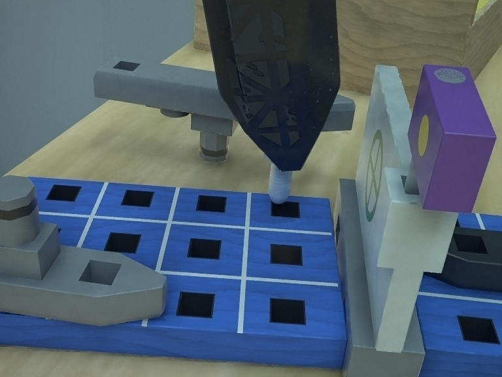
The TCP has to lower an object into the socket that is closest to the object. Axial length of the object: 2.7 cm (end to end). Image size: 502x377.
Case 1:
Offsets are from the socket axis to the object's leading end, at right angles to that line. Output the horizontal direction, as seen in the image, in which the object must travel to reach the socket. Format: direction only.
right
